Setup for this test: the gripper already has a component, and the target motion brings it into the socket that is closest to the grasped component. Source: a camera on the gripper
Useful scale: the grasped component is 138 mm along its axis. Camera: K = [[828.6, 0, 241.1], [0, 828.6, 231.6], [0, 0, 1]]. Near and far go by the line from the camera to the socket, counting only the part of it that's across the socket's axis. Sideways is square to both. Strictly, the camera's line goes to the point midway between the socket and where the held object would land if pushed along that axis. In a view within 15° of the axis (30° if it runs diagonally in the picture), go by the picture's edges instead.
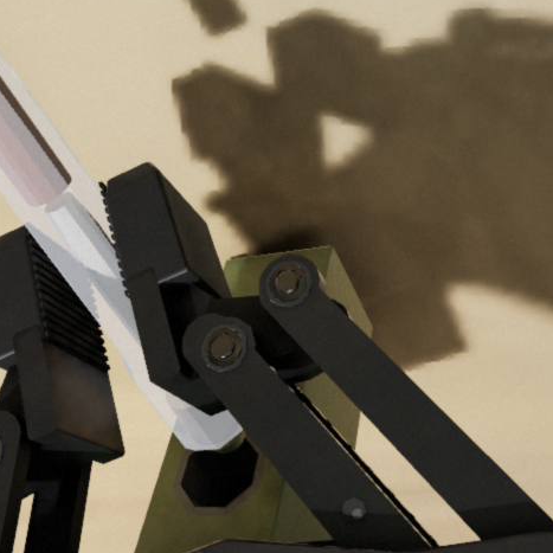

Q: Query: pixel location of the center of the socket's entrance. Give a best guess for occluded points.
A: (219, 469)
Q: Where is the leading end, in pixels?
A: (230, 440)
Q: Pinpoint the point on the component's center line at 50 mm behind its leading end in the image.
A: (66, 213)
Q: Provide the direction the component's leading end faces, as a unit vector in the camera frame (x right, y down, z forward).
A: [0.44, 0.74, 0.51]
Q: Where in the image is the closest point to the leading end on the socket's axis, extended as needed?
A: (200, 446)
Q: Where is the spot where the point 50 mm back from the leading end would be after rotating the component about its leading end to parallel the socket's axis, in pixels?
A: (72, 232)
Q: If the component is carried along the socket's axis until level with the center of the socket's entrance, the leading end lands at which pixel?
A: (248, 464)
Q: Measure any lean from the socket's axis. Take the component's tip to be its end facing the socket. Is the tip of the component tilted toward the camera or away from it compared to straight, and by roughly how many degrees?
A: Toward the camera, 6°
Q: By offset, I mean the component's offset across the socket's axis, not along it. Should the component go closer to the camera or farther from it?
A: Farther
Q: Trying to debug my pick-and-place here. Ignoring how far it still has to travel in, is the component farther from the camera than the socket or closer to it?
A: Closer
